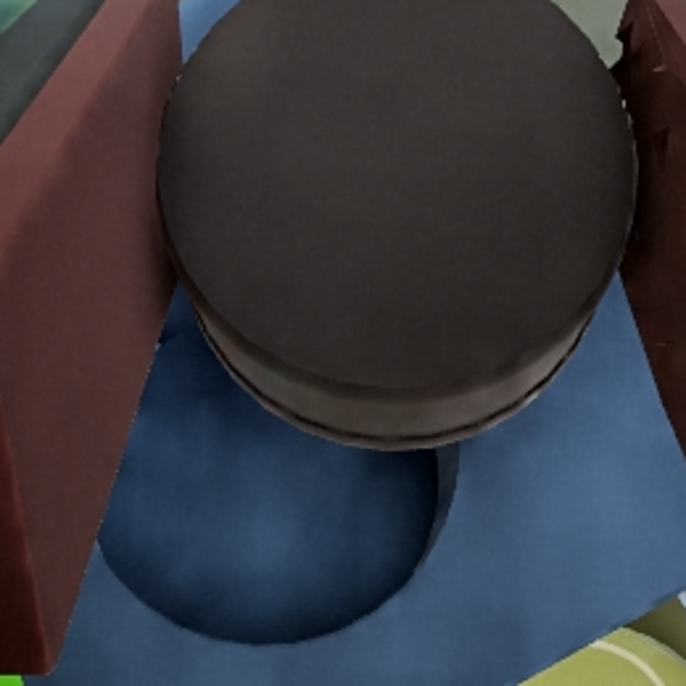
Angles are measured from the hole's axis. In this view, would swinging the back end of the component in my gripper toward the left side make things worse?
Yes
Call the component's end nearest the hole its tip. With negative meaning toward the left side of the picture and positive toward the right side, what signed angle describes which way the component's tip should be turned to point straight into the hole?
-5°
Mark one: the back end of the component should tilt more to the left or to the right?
right
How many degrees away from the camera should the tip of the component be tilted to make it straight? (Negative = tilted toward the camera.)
-9°
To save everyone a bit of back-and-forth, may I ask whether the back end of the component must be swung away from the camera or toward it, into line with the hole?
Away
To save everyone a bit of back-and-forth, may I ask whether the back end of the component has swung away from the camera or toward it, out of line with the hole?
Toward
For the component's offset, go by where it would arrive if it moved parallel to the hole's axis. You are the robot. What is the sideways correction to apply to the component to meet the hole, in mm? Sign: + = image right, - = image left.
-6.8 mm
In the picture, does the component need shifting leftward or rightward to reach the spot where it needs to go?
It needs shifting leftward.
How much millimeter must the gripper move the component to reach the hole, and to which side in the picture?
6.8 mm to the left
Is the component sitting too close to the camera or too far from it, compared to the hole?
Too far
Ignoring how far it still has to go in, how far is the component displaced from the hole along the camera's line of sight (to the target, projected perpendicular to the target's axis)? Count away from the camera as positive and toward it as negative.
+12.7 mm
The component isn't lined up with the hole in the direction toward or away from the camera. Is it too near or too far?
Too far
